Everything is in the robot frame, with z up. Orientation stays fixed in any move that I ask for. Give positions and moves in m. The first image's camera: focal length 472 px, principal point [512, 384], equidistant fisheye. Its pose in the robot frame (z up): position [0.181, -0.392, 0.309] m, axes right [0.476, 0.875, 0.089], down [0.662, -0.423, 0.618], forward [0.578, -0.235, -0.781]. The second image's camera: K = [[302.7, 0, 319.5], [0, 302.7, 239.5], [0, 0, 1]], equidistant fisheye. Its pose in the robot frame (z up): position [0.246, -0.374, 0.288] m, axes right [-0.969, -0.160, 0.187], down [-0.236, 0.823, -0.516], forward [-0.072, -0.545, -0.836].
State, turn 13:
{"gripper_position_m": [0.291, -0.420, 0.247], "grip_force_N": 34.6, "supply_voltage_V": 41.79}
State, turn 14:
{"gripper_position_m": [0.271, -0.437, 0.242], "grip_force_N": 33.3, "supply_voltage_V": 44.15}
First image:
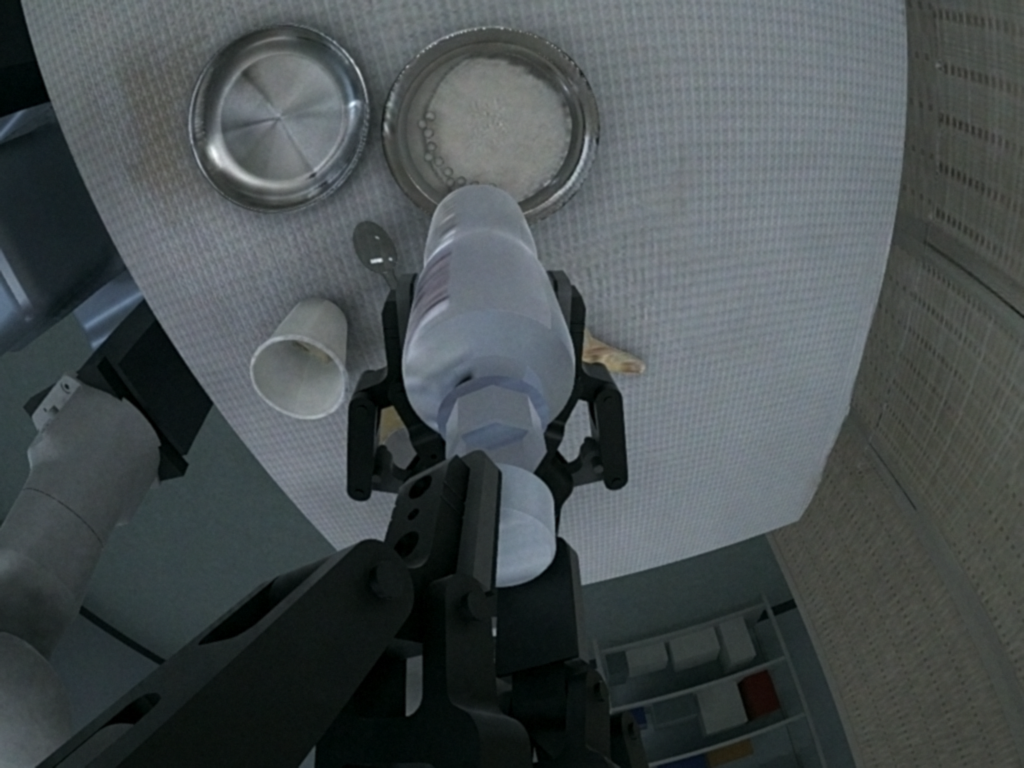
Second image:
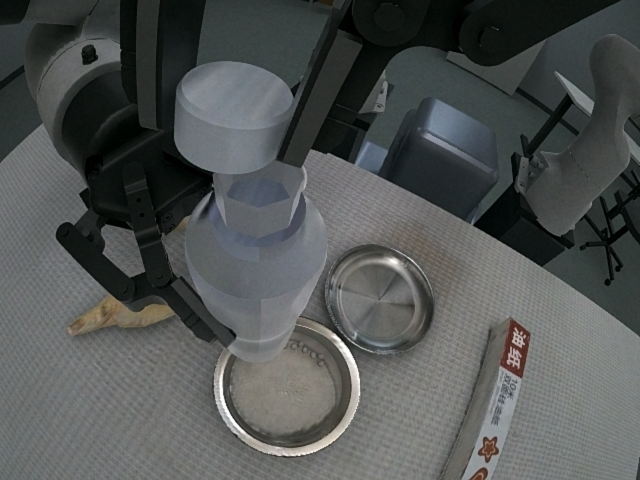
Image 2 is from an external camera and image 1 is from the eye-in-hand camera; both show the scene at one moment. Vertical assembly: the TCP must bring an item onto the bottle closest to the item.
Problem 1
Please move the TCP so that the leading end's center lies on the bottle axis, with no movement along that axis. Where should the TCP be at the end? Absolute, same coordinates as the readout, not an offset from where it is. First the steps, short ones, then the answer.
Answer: Now at [0.271, -0.437, 0.242]
Move by [-0.012, 0.007, 0.000]
x: 0.271 - 0.012 = 0.259
y: -0.437 + 0.007 = -0.430
z: 0.242 + 0.000 = 0.242
Final answer: [0.259, -0.430, 0.242]
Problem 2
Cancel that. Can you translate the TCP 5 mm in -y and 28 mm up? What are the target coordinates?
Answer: [0.271, -0.442, 0.270]
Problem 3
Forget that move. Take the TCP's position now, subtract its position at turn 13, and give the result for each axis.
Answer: [-0.020, -0.017, -0.005]
